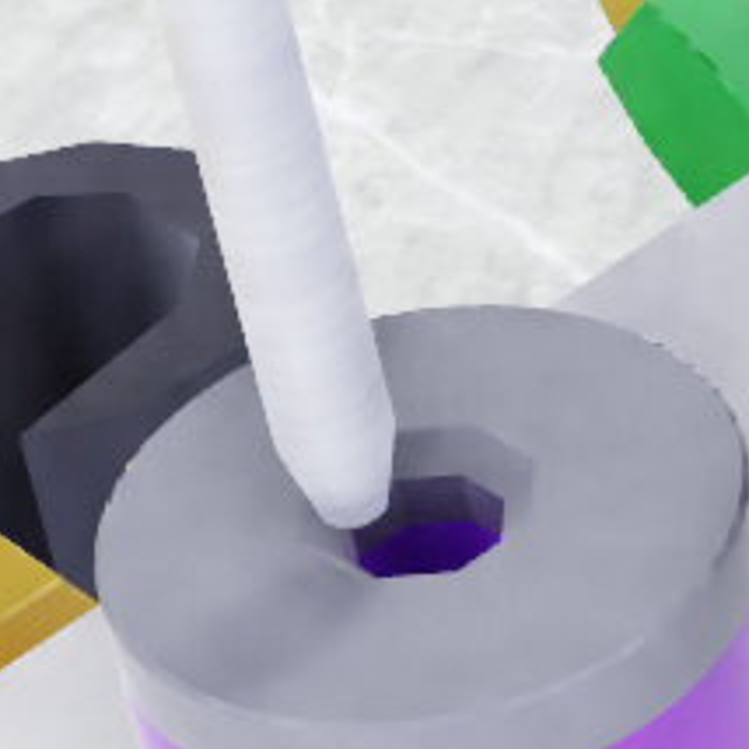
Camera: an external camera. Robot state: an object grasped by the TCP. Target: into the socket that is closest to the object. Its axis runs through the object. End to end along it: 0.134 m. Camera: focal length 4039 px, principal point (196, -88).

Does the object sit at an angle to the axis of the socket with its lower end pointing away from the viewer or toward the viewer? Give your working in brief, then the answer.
Lower end at (356, 513)
20 mm back along its center line: (246, 97)
If it were straight, that would be at (262, 110)
The difference has a component of 17.8 px away from the viewer
At about 13.53 px/mm, that's 17.8 / 13.53 = 1.3 mm
Its top leans asin(1.3 / 20) = 4° that way, so its lower end points toward the viewer
Answer: Toward

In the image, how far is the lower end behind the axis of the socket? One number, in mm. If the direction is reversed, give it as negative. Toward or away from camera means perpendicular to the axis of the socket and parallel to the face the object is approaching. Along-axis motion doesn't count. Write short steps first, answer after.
Lower end at (356, 513), socket at (417, 500)
Gap along the axis ≈ 2.4 mm
Pushed straight in, it lands at (366, 558)
Its miss has a component of 45.2 px toward the viewer
Scale that way ≈ 14.92 px/mm
Offset = 45.2 / 14.92 = 3.0 mm
Answer: -3.0
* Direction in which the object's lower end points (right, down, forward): [0.23, 0.88, 0.42]
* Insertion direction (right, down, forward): [0.20, 0.85, 0.48]
